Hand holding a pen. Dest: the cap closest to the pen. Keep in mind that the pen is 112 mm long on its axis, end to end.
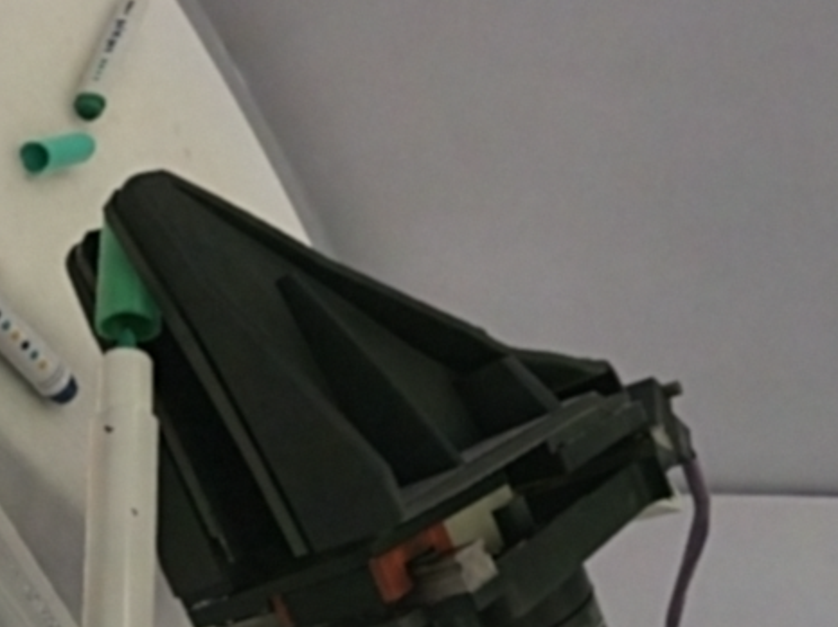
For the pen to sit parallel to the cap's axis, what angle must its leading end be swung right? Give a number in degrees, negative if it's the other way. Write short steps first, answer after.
Leading end at x=126, y=329
50 mm back along its center line: x=119, y=590
If it were straight, that would be at x=115, y=586
The difference has a component of 4.1 px right
At about 5.93 px/mm, that's 4.1 / 5.93 = 0.7 mm
Its rear end leans asin(0.7 / 50) = 1° that way, so its leading end points left
Answer: 1
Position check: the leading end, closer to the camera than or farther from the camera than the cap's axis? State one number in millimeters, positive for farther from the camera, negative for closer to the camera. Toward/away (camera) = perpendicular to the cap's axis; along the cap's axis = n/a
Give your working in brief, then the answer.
Leading end at x=126, y=329, cap at x=127, y=327
Gap along the axis ≈ 0.7 mm
Pushed straight in, it lands at x=126, y=326
Its miss has a component of 0.2 px closer to the camera
Scale that way ≈ 2.77 px/mm
Offset = 0.2 / 2.77 = 0.1 mm
Answer: -0.1
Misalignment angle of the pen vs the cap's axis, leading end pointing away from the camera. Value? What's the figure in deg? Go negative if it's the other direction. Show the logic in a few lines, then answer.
Leading end at x=126, y=329
50 mm back along its center line: x=119, y=590
If it were straight, that would be at x=115, y=586
The difference has a component of 4.2 px farther from the camera
At about 1.49 px/mm, that's 4.2 / 1.49 = 2.8 mm
Its rear end leans asin(2.8 / 50) = 3° that way, so its leading end points closer to the camera
Answer: -3
